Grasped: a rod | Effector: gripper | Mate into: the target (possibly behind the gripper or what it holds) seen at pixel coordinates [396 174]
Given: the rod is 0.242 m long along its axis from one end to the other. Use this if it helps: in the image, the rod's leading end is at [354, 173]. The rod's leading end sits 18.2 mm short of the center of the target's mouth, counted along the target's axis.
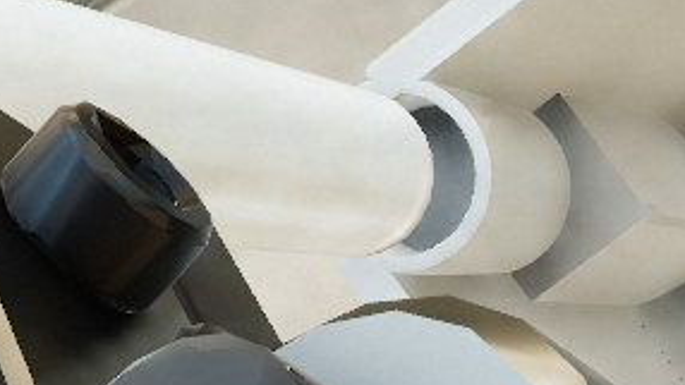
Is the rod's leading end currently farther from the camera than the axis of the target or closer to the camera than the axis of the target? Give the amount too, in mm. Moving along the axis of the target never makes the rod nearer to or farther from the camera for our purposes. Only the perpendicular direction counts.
closer, 2.1 mm
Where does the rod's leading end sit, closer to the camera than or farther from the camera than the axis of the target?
closer
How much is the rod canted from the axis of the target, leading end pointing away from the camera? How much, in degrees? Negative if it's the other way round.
1
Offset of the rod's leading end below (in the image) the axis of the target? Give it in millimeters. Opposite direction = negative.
0.4
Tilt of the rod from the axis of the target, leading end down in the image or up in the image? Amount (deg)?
down, 1°
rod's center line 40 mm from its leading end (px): [181, 140]
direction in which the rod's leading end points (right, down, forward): [0.43, 0.21, 0.88]
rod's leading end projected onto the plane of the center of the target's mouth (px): [416, 181]
